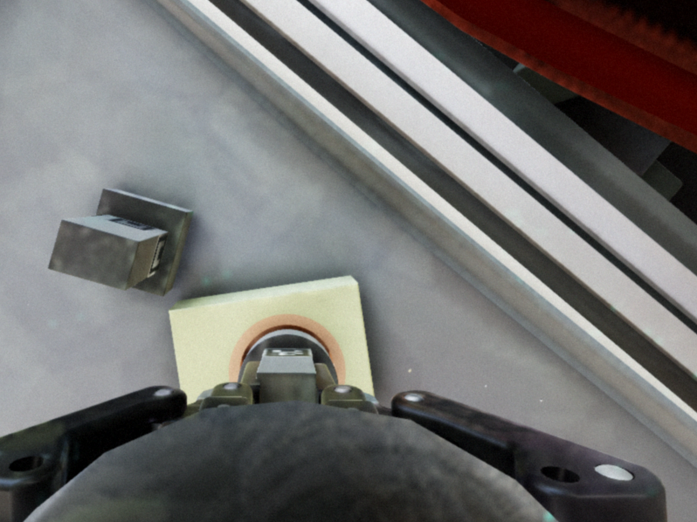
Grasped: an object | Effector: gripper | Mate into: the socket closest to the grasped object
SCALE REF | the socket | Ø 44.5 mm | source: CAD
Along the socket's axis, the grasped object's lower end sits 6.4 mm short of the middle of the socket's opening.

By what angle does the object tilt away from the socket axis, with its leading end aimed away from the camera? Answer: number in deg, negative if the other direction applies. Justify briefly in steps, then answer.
Leading end at [288, 376]
30 mm back along its center line: [287, 393]
If it were straight, that would be at [290, 406]
The difference has a component of 13.1 px towards the camera
At about 2.57 px/mm, that's 13.1 / 2.57 = 5.1 mm
Its back end leans asin(5.1 / 30) = 10° that way, so its leading end points away from the camera
So: 10

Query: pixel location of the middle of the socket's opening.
[287, 372]

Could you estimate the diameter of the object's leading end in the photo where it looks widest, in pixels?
97

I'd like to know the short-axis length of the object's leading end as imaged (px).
92

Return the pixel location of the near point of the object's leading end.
[284, 329]

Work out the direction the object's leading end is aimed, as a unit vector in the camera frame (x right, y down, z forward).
[0.04, 0.16, 0.99]

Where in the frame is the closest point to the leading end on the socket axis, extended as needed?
[287, 377]

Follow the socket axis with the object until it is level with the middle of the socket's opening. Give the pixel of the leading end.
[287, 371]
